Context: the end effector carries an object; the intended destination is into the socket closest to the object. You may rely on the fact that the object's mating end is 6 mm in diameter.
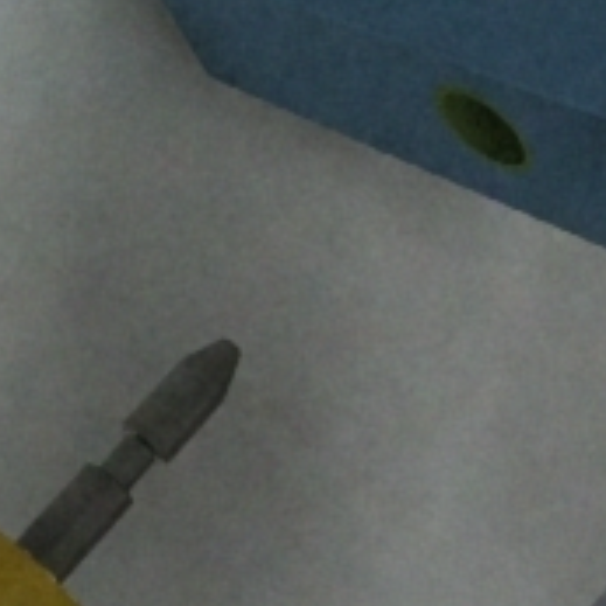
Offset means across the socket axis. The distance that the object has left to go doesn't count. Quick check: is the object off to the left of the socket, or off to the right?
It's off to the left.
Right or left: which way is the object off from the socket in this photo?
It's off to the left.
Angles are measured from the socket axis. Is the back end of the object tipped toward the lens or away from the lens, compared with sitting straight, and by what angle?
Toward the lens, 3°
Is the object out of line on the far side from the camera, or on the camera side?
On the far side from the camera, 5.8 mm.
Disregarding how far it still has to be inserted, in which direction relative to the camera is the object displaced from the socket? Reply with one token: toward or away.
away
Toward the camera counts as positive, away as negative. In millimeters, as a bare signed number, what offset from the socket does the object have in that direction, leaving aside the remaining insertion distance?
-5.8
